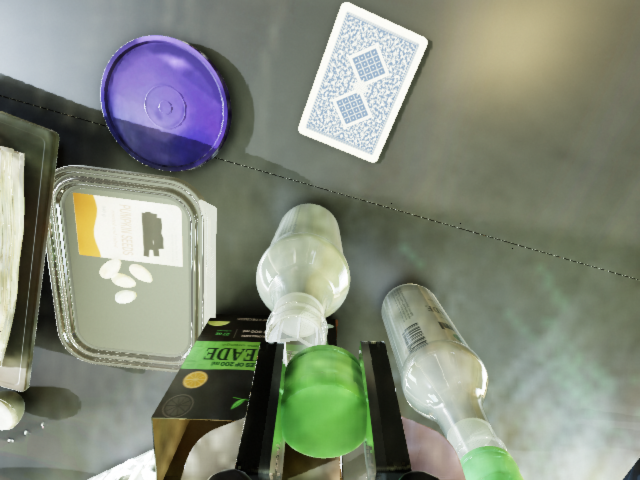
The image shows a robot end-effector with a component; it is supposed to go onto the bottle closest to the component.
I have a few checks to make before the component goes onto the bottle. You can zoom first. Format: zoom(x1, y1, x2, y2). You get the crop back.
zoom(240, 230, 470, 460)
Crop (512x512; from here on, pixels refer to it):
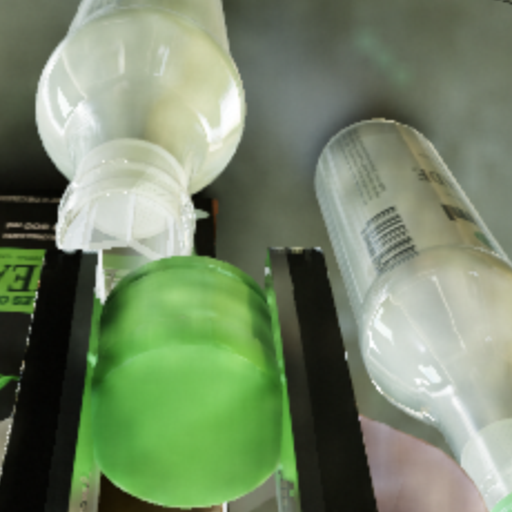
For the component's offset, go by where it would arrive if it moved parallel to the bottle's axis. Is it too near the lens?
Yes
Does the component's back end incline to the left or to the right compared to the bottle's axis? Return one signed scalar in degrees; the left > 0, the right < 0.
0
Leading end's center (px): (187, 330)
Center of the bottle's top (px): (117, 292)
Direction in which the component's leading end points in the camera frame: [0.01, -0.31, 0.95]
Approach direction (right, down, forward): [0.01, -0.31, 0.95]
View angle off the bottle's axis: 38°
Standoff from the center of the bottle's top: 12.7 mm
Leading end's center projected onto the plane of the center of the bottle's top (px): (186, 273)
